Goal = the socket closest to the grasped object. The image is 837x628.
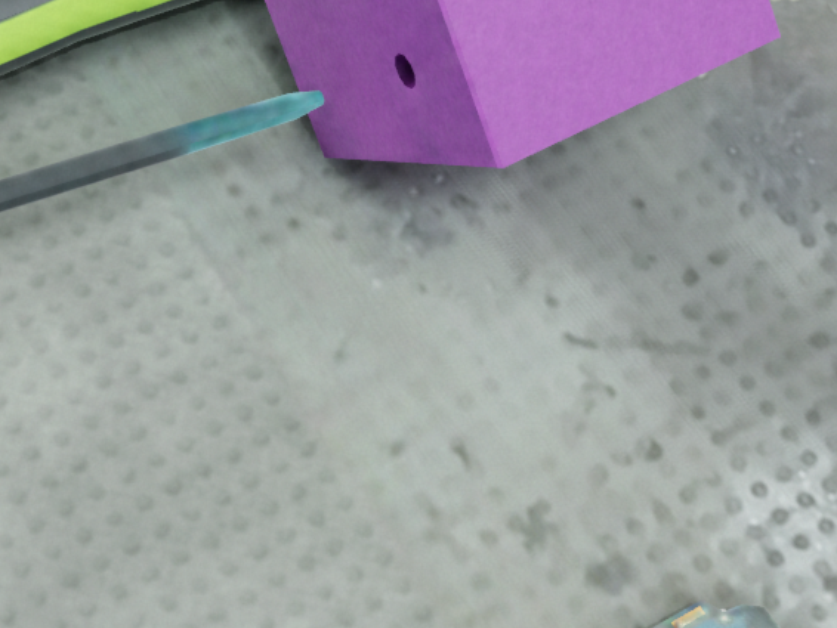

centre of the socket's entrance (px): [405, 71]
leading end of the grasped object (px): [320, 97]
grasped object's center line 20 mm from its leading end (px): [181, 140]
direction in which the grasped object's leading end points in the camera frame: [0.87, -0.32, 0.38]
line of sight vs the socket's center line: 67°
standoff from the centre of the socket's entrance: 10.0 mm
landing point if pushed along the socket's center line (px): [385, 69]

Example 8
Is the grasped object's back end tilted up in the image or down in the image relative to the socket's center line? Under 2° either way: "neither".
up

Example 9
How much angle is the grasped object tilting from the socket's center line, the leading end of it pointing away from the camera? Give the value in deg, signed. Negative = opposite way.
2

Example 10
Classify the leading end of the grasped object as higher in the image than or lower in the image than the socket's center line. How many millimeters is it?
1.3 mm higher

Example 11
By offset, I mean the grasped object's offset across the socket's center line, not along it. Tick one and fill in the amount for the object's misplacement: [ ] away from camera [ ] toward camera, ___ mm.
Away from camera, 5.9 mm

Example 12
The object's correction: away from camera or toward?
Toward the camera.
